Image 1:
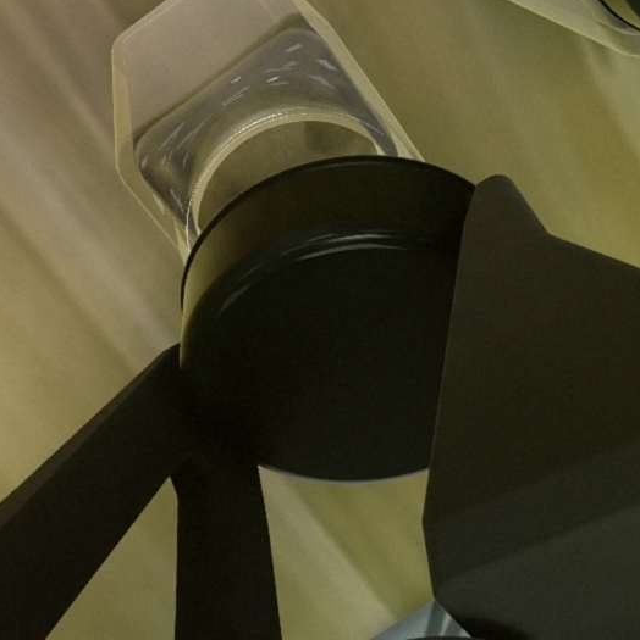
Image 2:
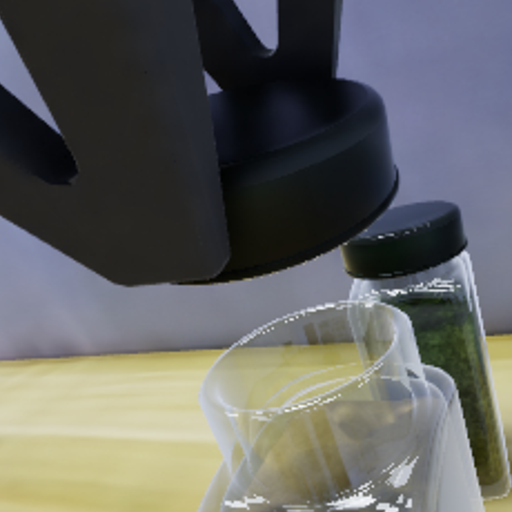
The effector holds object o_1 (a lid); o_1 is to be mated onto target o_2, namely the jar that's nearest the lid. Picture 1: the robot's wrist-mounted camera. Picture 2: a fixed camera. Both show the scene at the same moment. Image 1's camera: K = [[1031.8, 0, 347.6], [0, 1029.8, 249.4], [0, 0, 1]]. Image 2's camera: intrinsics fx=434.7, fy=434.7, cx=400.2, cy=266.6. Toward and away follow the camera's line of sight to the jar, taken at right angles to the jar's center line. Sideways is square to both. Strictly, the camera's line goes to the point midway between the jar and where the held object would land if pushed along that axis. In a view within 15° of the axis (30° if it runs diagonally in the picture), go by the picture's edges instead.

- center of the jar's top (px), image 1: (305, 225)
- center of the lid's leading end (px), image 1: (356, 297)
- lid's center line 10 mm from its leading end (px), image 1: (363, 353)
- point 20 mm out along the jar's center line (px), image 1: (332, 282)
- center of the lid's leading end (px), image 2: (265, 200)
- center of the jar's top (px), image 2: (306, 346)
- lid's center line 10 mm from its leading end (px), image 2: (244, 140)
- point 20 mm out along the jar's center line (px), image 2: (269, 239)
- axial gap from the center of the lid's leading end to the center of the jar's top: 26.0 mm
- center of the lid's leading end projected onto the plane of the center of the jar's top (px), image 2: (313, 340)
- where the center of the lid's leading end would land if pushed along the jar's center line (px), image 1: (317, 221)

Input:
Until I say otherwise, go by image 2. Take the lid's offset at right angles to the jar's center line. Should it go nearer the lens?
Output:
Yes

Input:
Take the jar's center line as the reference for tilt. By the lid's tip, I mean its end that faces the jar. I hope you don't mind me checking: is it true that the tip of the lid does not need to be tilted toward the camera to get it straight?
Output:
No

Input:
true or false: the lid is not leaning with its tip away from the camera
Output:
false

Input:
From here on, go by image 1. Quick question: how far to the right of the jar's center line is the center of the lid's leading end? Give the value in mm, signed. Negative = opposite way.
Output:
1.9
